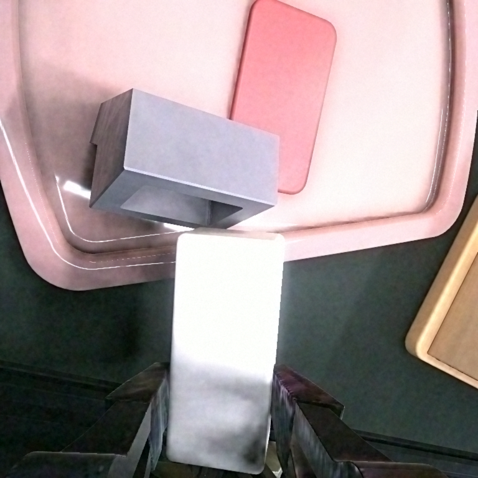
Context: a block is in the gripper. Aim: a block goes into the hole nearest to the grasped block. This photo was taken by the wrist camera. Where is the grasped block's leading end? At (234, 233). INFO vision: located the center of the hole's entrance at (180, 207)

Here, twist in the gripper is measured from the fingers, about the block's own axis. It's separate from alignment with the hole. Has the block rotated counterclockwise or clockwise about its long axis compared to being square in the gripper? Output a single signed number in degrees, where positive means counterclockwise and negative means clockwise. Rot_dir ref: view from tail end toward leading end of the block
13

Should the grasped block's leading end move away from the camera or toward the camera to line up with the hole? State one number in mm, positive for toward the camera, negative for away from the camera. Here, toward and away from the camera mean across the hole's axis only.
2.1

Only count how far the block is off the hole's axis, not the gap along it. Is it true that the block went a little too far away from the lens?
Yes

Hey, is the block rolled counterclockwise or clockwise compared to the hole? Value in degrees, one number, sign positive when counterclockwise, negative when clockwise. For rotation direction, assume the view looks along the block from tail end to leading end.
37

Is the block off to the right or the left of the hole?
It's off to the right.

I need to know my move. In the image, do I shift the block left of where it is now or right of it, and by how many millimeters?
Left of it, 17.4 mm

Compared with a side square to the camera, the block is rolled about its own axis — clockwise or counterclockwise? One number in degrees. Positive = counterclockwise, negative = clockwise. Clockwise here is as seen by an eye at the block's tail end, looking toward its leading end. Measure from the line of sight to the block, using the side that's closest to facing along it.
9

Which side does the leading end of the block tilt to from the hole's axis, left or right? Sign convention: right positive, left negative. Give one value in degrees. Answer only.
-1

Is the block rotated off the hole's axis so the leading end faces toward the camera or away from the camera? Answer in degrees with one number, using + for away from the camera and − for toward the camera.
-22

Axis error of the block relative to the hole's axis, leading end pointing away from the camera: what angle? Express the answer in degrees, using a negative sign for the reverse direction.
-22

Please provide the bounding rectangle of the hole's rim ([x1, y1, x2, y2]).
[118, 184, 244, 226]

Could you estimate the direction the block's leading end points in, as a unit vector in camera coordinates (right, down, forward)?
[0.07, -0.99, -0.12]

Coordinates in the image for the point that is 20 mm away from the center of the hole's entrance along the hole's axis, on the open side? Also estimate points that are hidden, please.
(175, 270)

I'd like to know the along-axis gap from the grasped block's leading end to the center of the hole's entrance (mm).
6.4 mm

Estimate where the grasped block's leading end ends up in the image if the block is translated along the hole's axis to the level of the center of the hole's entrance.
(235, 213)

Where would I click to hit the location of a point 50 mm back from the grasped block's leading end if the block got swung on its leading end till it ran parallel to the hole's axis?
(225, 399)

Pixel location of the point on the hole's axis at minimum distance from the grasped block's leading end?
(178, 227)

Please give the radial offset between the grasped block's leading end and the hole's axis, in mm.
17.5 mm
